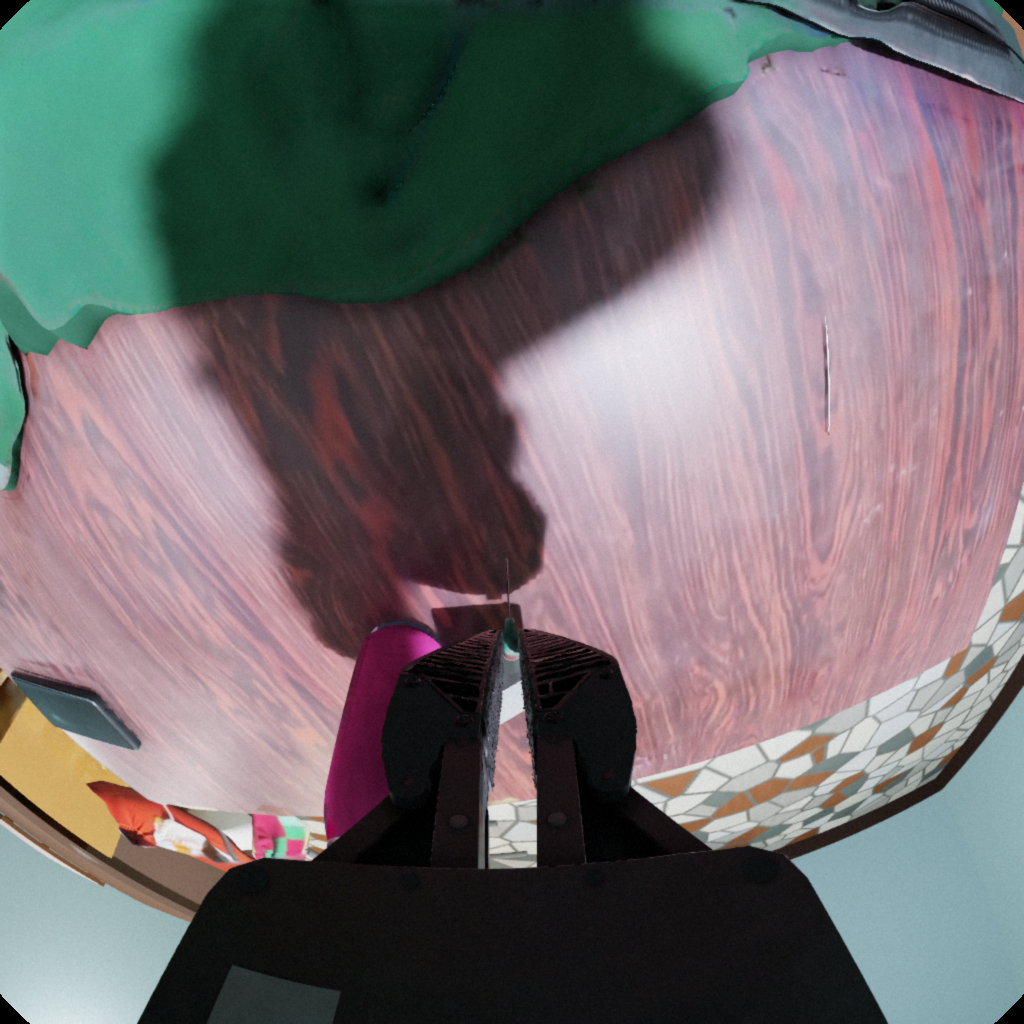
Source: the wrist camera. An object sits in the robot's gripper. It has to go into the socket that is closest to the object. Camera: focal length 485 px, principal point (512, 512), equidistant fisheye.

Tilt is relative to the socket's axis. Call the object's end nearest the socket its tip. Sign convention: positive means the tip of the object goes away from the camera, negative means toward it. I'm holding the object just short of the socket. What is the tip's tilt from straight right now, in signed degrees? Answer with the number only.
-12.1
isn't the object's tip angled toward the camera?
yes
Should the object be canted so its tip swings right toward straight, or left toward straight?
Right
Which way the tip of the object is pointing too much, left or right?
It points too much to the left.
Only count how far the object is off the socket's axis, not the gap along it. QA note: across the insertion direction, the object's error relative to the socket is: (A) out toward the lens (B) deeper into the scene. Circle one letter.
B
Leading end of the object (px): (511, 654)
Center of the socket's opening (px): (510, 663)
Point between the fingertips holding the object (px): (510, 639)
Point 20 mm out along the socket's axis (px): (507, 640)
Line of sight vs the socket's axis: 25.5 degrees
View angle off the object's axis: 38.8 degrees
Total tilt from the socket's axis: 12.2 degrees
